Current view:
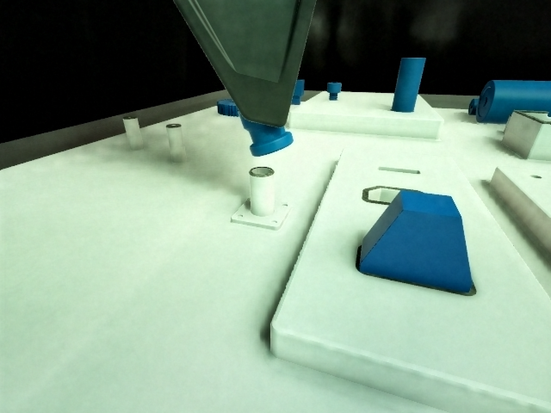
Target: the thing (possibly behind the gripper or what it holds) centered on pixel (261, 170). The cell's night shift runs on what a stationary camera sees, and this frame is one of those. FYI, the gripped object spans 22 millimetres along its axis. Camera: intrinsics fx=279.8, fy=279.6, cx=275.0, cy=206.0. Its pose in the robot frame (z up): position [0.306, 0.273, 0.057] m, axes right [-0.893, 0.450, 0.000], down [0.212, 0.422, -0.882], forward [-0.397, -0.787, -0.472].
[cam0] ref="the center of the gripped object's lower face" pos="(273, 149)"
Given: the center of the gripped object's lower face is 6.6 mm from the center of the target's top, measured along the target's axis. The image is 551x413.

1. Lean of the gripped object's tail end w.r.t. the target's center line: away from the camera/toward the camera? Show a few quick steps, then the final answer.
If it were straight, the gripped object would be seen about 73° from end-on
It's seen about 80° from end-on
Its tail end leans 80 - 73 = 7° away from the camera, so its leading end points toward the camera
So: Away
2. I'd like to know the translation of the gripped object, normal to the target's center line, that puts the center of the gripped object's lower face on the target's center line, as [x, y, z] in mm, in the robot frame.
[4.5, 0.4, 0.0]
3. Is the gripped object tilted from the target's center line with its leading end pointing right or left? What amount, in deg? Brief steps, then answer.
Leading end at (273, 149)
10 mm back along its center line: (262, 118)
If it were straight, that would be at (273, 117)
The difference has a component of 10.3 px left
At about 3.22 px/mm, that's 10.3 / 3.22 = 3.2 mm
Its tail end leans asin(3.2 / 10) = 19° that way, so its leading end points right
So: Right, 19°
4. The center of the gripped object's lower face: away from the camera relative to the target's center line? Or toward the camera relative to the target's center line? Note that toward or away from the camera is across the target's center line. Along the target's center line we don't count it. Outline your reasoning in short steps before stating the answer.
Leading end at (273, 149), target at (261, 170)
Gap along the axis ≈ 6.6 mm
Pushed straight on, it lands at (273, 168)
Its miss has a component of 2.4 px away from the camera
Scale that way ≈ 1.07 px/mm
Offset = 2.4 / 1.07 = 2.2 mm
So: Away
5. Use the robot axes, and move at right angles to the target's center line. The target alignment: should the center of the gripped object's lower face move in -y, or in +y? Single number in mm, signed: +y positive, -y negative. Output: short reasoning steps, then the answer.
Move right ≈ -3.9 mm, along [-0.91, 0.42, 0.00]
Move away from the camera ≈ -2.2 mm, along [-0.42, -0.91, 0.00]
y: -3.9 × 0.42 + -2.2 × -0.91 = 0.4 mm
So: 0.4
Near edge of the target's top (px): (261, 175)
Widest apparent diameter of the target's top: 26 px
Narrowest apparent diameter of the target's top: 9 px
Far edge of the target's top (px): (261, 166)
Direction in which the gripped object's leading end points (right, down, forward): [0.32, 0.88, 0.36]
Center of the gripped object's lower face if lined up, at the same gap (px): (261, 151)
